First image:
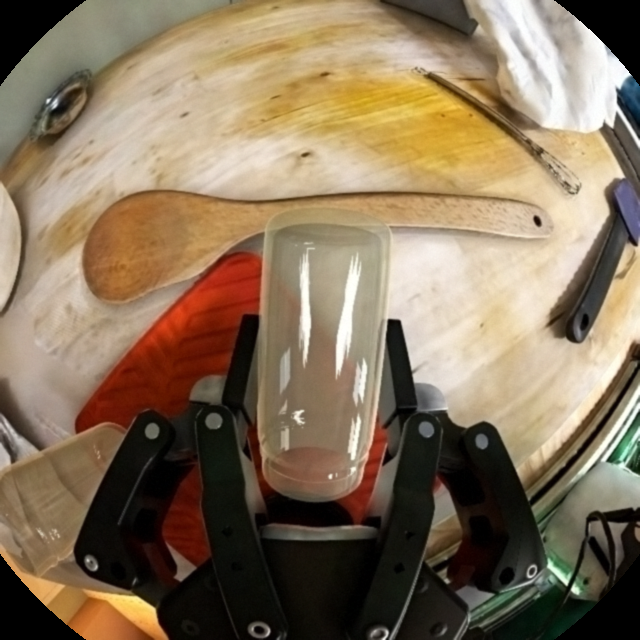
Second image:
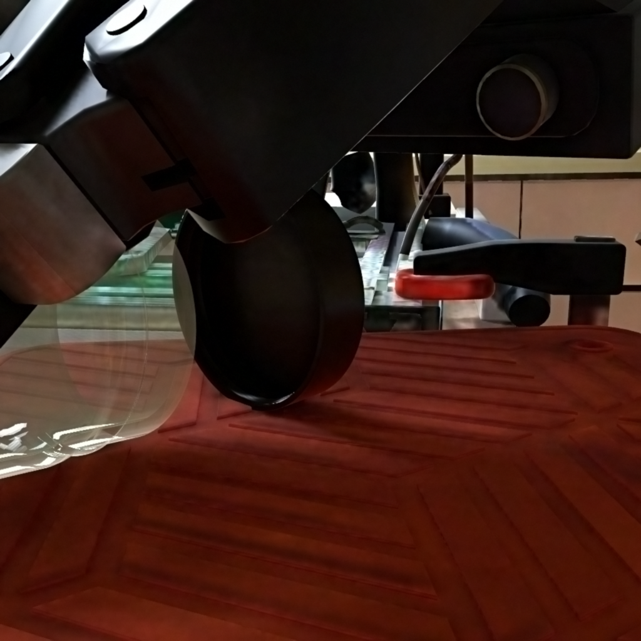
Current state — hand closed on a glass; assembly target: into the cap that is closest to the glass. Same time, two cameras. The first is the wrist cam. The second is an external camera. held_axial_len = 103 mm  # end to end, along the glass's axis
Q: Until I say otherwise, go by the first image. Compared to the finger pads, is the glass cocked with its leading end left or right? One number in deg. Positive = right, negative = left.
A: -1
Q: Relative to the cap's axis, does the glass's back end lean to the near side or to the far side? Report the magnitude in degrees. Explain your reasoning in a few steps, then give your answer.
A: If it were straight, the glass would be seen about 61° from end-on
It's seen about 53° from end-on
Its back end leans 61 - 53 = 8° to the near side, so its leading end points to the far side
Answer: near side, 8 degrees
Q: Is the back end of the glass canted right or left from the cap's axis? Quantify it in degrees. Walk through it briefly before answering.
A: Leading end at (312, 469)
50 mm back along its center line: (320, 363)
If it were straight, that would be at (331, 361)
The difference has a component of 10.4 px left
At about 2.51 px/mm, that's 10.4 / 2.51 = 4.1 mm
Its back end leans asin(4.1 / 50) = 5° that way, so its leading end points right
Answer: left, 5 degrees
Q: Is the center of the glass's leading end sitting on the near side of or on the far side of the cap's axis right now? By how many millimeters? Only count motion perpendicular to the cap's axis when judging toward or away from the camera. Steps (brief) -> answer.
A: The first image: leading end at (312, 469), cap at (303, 517)
The second image: leading end at (116, 320), cap at (240, 297)
Let g be the gap along the axis, d the offset away from the first image's camera, and s the offset to the right in the first image
s ≈ 0.1 mm
In the first image it looks 23.0 mm out along the axis: 0.78 g + 0.63 d = 23.0
In the second image it looks -0.5 mm across the axis (down is positive): 0.94 d - 0.35 s = -0.5
Solving: g = 29.9 mm, d = -0.5 mm
Answer: near side, 0.5 mm
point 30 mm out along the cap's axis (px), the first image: (312, 468)
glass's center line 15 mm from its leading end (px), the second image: (43, 325)
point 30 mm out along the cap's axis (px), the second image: (116, 322)
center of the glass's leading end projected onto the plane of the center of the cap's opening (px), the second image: (239, 295)
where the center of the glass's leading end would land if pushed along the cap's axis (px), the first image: (303, 518)
